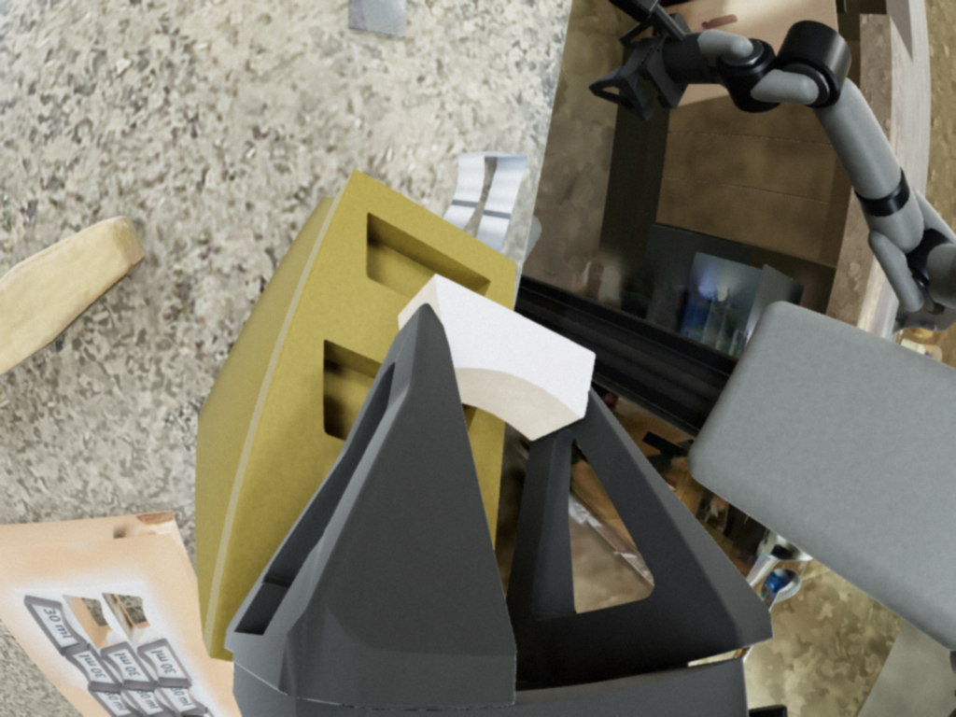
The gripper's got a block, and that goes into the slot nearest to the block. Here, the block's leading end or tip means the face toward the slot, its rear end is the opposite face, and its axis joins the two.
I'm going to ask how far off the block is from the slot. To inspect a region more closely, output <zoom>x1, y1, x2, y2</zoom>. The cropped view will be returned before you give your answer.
<zoom>220, 200, 620, 600</zoom>
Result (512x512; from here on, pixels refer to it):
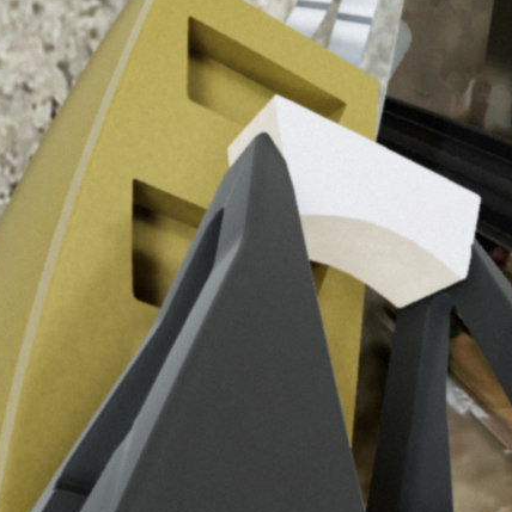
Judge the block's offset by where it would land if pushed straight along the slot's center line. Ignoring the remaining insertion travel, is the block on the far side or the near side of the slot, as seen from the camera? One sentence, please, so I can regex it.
It is on the far side.
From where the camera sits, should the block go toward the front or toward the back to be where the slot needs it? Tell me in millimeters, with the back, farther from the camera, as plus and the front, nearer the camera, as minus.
-9 mm
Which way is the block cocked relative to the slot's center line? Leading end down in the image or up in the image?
down
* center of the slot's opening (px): (229, 273)
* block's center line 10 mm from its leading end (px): (361, 215)
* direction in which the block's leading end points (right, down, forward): [-0.56, 0.42, 0.71]
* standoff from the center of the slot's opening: 0.025 m
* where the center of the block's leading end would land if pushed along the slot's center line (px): (263, 268)
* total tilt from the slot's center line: 5°
